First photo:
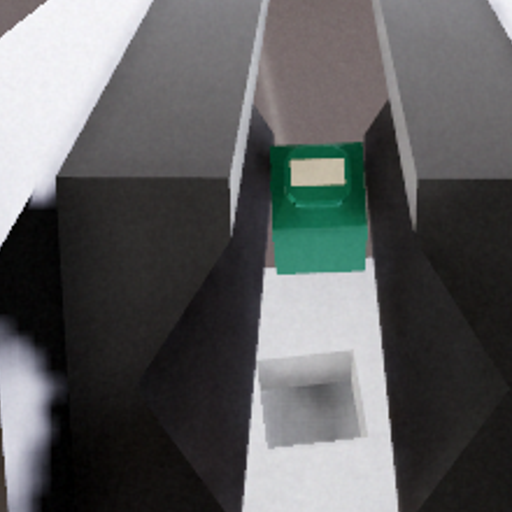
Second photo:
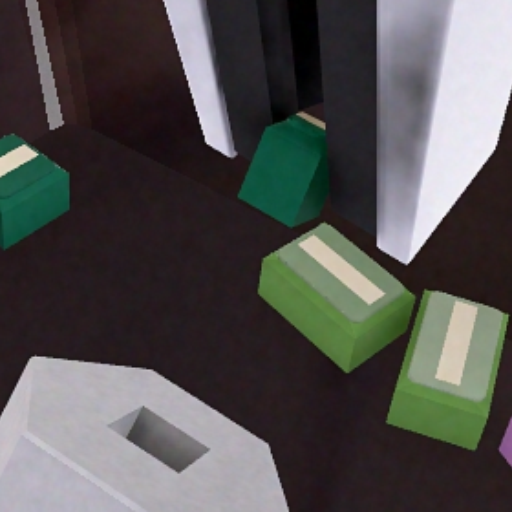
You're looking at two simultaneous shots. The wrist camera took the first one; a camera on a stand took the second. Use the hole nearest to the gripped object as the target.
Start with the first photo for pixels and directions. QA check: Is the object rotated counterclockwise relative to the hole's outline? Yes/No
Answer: No

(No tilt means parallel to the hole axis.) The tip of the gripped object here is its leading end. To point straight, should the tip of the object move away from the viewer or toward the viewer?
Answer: toward

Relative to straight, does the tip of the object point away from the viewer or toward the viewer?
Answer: away

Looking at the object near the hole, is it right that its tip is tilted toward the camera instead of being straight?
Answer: No

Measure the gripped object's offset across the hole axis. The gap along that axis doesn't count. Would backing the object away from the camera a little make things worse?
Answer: No

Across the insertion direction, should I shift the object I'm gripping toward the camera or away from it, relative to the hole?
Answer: I should shift it away from the camera.
